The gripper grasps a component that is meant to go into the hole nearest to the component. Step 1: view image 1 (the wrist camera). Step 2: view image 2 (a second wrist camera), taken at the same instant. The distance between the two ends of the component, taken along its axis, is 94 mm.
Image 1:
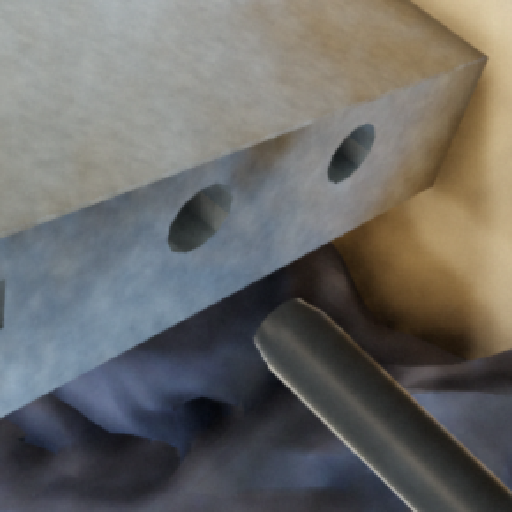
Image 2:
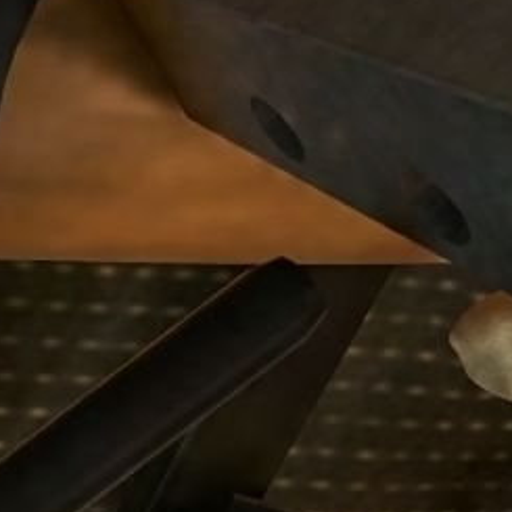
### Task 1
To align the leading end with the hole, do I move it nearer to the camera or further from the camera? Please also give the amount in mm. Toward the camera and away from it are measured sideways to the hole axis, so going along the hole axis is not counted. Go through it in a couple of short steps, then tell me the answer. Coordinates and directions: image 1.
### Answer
Image 1: leading end at x=277, y=321, hole at x=200, y=218
Image 2: leading end at x=301, y=284, hole at x=433, y=207
Let g be the gap along the axis, d the offset away from image 1's camera, and s the offset downward in image 1
s ≈ 4.2 mm
In image 1 it looks 17.4 mm out along the axis: 0.88 g + 0.48 d - 0.01 s = 17.4
In image 2 it looks -2.2 mm across the axis (down is positive): -1.0 d - 0.06 s = -2.2
Solving: g = 18.8 mm, d = 1.9 mm
Final answer: nearer, 1.9 mm
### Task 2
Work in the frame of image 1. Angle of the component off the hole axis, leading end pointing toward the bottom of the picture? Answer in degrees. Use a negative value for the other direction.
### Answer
-4
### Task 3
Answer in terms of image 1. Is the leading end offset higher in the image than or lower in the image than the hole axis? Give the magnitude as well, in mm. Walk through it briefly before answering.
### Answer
Leading end at x=277, y=321, hole at x=200, y=218
Gap along the axis ≈ 18.9 mm
Pushed straight in, it lands at x=186, y=244
Its miss has a component of 28.8 px toward the bottom of the picture
Scale that way ≈ 6.79 px/mm
Offset = 28.8 / 6.79 = 4.2 mm
Final answer: lower, 4.2 mm
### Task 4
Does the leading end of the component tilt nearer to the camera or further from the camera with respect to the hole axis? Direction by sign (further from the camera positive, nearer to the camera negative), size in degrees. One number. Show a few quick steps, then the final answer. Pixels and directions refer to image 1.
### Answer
If it were straight, the component would be seen about 69° from end-on
It's seen about 69° from end-on
Its back end leans 69 - 69 = 0°
Final answer: 0
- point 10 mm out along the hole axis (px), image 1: x=249, y=259
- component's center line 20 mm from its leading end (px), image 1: x=374, y=416
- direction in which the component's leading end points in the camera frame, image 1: [-0.72, -0.66, 0.22]
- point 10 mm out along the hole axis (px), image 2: x=366, y=258
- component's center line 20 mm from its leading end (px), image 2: x=170, y=385
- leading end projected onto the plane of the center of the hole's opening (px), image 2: x=430, y=186
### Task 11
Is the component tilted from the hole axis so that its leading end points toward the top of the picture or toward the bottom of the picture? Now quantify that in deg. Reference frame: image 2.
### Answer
0°
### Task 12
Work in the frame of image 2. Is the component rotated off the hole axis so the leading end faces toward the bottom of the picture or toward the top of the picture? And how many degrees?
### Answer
0°
